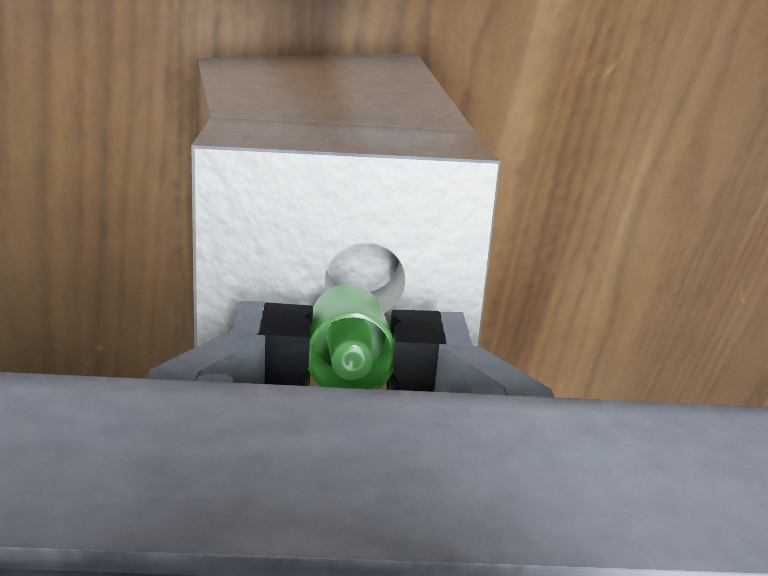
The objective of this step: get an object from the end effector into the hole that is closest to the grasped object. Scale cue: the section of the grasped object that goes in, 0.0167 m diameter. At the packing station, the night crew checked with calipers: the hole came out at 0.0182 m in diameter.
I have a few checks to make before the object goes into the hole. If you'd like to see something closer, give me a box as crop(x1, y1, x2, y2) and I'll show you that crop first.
crop(220, 180, 470, 430)
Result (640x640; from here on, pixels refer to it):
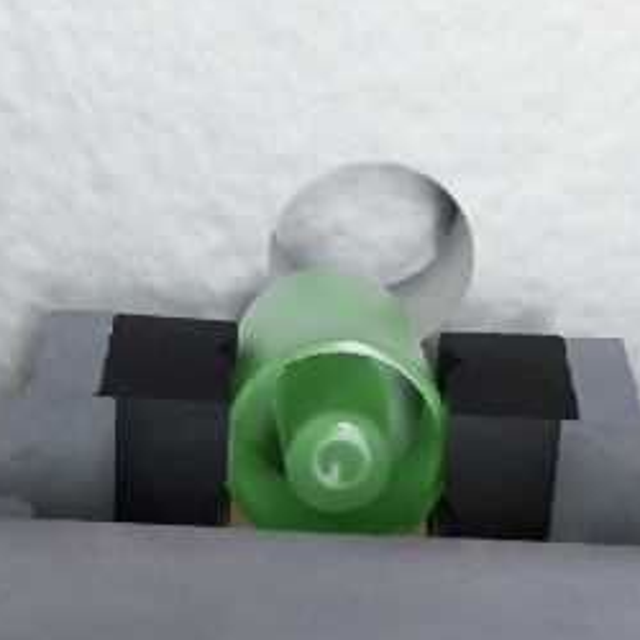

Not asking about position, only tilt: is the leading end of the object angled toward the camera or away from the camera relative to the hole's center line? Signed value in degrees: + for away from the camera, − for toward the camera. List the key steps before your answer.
Leading end at [325, 354]
20 mm back along its center line: [334, 433]
If it were straight, that would be at [332, 458]
The difference has a component of 24.0 px toward the camera
At about 11.95 px/mm, that's 24.0 / 11.95 = 2.0 mm
Its back end leans asin(2.0 / 20) = 6° that way, so its leading end points away from the camera
=> 6

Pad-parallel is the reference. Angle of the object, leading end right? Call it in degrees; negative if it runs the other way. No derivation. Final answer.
-2

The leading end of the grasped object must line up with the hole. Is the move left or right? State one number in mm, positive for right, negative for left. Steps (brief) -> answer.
Leading end at [325, 354], hole at [371, 258]
Gap along the axis ≈ 10.6 mm
Pushed straight in, it lands at [322, 308]
Its miss has a component of 53.9 px left
Scale that way ≈ 11.3 px/mm
Offset = 53.9 / 11.3 = 4.8 mm
=> 4.8

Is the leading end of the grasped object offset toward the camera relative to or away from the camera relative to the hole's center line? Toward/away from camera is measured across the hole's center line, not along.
Away
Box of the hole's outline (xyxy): [268, 160, 473, 353]
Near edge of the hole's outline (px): [362, 161]
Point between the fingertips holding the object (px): [334, 396]
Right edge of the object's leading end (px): [417, 345]
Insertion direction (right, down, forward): [-0.07, -0.36, 0.93]
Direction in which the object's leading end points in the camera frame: [-0.08, -0.26, 0.96]
